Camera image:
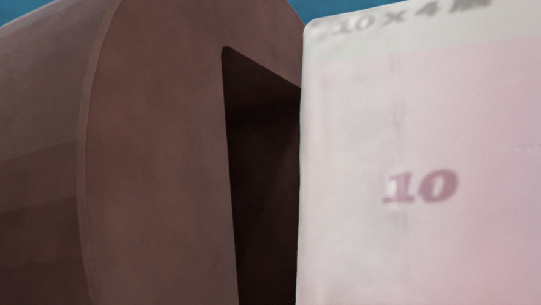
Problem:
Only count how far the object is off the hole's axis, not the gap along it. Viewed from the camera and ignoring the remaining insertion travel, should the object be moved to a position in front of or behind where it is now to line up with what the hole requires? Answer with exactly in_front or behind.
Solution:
in_front
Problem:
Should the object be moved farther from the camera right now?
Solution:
No
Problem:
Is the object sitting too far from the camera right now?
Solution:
Yes
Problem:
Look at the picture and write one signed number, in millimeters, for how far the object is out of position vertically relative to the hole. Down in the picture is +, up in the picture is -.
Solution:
-1.8 mm
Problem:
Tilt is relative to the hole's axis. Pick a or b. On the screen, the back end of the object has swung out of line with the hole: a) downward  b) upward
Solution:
a
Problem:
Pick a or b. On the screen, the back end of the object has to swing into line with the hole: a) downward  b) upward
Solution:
b
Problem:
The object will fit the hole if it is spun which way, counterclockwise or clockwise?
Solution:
counterclockwise
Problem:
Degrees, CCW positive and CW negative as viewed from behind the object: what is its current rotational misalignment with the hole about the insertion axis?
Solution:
-6°
